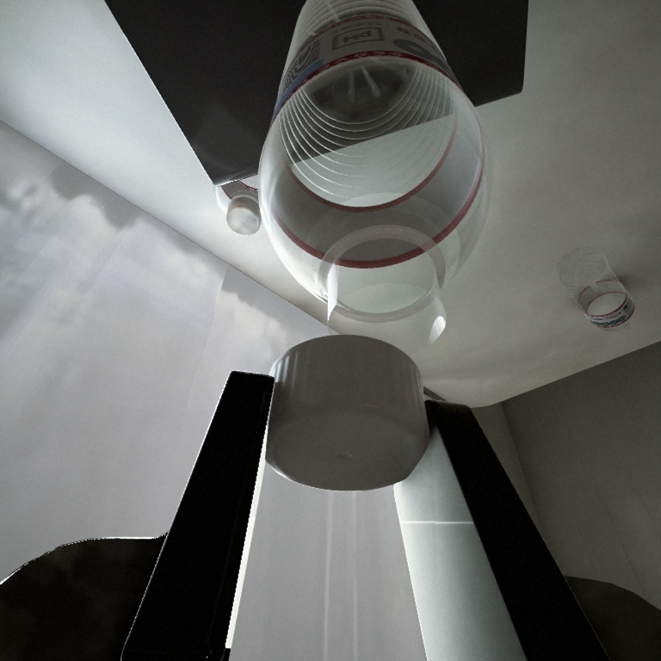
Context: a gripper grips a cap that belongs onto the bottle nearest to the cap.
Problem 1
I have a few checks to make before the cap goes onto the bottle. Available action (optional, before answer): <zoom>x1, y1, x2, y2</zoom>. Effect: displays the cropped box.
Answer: <zoom>120, 190, 450, 520</zoom>
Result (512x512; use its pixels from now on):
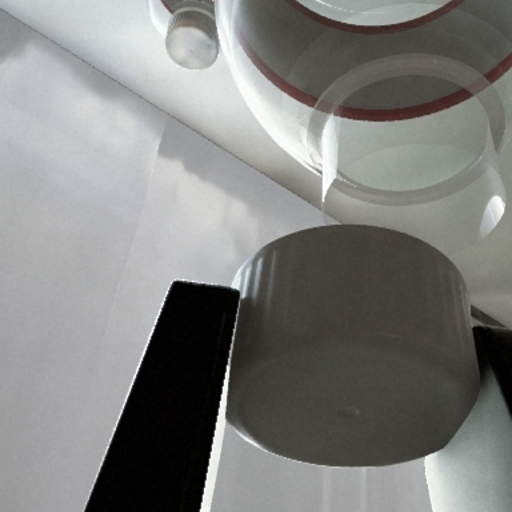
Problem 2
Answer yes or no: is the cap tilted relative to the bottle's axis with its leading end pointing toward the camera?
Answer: no
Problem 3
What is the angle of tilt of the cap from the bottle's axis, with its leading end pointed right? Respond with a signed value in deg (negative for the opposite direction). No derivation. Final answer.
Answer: +0.4
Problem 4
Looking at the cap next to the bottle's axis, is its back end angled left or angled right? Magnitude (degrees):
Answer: left, 0.4°
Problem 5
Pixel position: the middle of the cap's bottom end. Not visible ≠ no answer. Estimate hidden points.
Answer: (348, 310)
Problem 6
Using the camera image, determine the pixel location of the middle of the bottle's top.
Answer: (405, 143)
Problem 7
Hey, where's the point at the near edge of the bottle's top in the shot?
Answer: (404, 59)
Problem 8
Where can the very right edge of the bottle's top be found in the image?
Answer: (507, 135)
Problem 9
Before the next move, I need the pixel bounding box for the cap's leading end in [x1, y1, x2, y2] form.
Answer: [229, 224, 468, 375]
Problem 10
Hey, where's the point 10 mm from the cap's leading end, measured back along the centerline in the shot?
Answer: (348, 387)
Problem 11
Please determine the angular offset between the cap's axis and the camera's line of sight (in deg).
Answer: 51.9°
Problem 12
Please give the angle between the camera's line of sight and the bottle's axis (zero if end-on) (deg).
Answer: 43.1°
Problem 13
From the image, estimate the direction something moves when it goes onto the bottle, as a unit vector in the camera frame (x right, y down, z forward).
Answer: [0.01, -0.76, 0.64]
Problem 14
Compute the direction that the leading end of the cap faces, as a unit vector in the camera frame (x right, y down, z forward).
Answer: [0.03, -0.68, 0.73]
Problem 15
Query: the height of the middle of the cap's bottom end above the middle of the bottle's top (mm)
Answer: 27.4 mm
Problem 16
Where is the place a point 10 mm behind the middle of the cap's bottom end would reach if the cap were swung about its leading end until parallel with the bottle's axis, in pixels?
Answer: (349, 393)
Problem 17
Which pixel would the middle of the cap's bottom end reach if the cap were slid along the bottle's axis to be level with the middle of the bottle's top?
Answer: (345, 147)
